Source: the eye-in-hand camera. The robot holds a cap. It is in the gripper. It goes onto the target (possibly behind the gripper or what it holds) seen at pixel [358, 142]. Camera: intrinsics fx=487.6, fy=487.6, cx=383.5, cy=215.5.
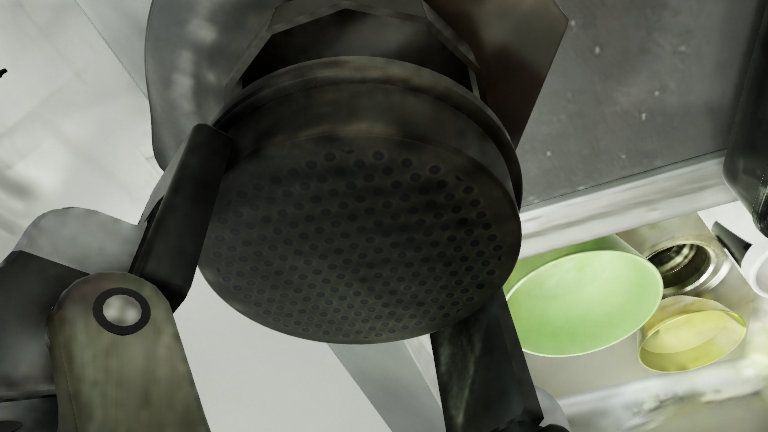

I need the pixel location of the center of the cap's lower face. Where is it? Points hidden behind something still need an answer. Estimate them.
(358, 203)
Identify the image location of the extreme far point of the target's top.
(359, 242)
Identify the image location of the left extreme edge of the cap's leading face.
(196, 203)
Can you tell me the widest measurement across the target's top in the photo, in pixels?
272 px
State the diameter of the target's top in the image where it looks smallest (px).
237 px
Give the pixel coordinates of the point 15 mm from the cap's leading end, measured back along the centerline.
(358, 252)
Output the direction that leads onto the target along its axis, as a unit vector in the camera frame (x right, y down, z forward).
[-0.04, -0.63, 0.77]
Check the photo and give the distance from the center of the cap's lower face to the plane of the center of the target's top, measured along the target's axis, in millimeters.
9.1 mm
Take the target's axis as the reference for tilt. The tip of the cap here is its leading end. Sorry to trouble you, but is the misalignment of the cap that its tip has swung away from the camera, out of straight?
No
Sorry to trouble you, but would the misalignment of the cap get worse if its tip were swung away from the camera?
No
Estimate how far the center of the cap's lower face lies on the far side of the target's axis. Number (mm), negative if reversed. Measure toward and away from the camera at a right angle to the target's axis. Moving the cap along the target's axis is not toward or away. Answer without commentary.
+10.8
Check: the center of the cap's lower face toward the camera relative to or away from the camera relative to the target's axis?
away
